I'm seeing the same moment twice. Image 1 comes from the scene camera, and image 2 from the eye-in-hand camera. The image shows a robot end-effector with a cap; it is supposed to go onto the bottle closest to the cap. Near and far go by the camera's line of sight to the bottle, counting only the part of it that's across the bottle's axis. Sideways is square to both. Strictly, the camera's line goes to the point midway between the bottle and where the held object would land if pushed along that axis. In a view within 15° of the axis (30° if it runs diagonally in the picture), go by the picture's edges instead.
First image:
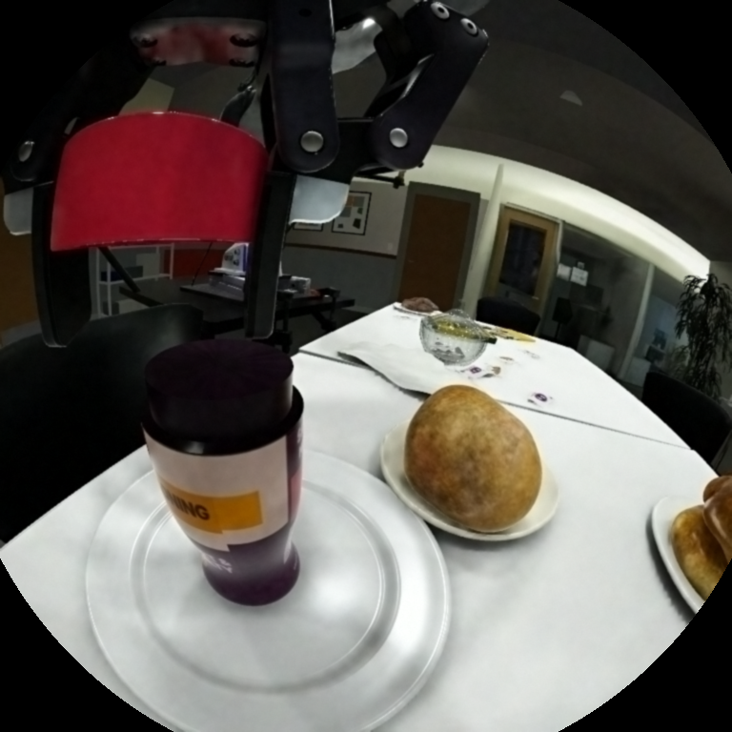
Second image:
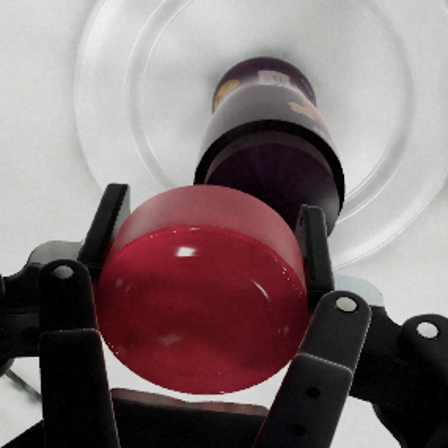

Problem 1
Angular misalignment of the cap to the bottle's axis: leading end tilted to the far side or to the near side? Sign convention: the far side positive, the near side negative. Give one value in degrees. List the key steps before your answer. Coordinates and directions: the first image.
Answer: If it were straight, the cap would be seen about 91° from end-on
It's seen about 91° from end-on
Its tail end leans 91 - 91 = 0°
Final answer: 0
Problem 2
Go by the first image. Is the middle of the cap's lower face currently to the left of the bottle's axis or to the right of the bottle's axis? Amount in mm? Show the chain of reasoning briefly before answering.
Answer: Leading end at (152, 242), bottle at (218, 362)
Gap along the axis ≈ 31.6 mm
Pushed straight on, it lands at (156, 370)
Its miss has a component of 62.5 px left
Scale that way ≈ 3.6 px/mm
Offset = 62.5 / 3.6 = 17.4 mm
Final answer: left, 17.4 mm
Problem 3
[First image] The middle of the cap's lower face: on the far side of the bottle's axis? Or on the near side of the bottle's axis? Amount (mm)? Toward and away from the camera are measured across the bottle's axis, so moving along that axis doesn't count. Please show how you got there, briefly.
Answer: The first image: leading end at (152, 242), bottle at (218, 362)
The second image: leading end at (206, 270), bottle at (270, 208)
Let g be the gap along the axis, d the offset away from the first image's camera, and s the offset to the right in the first image
s ≈ -17.4 mm
In the first image it looks 27.9 mm out along the axis: 0.93 g + 0.37 d + 0.04 s = 27.9
In the second image it looks 15.2 mm out along the axis: 0.45 g - 0.89 d + 0.04 s = 15.2
Solving: g = 31.5 mm, d = -1.9 mm
Final answer: near side, 1.9 mm
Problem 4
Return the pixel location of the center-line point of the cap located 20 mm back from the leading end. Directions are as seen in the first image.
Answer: (164, 158)
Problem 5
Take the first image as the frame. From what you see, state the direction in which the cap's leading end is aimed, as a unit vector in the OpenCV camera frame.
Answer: [-0.16, 0.92, 0.36]
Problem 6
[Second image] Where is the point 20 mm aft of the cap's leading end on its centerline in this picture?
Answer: (199, 317)
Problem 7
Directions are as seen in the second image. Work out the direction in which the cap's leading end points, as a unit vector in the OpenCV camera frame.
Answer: [0.07, -0.37, 0.92]
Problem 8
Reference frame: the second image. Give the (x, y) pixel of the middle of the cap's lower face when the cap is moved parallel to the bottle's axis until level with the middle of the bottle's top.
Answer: (213, 215)
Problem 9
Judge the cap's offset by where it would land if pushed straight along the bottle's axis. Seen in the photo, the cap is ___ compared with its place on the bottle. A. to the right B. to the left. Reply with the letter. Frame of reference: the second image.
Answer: B
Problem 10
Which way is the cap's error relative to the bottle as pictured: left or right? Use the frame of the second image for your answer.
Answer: Left
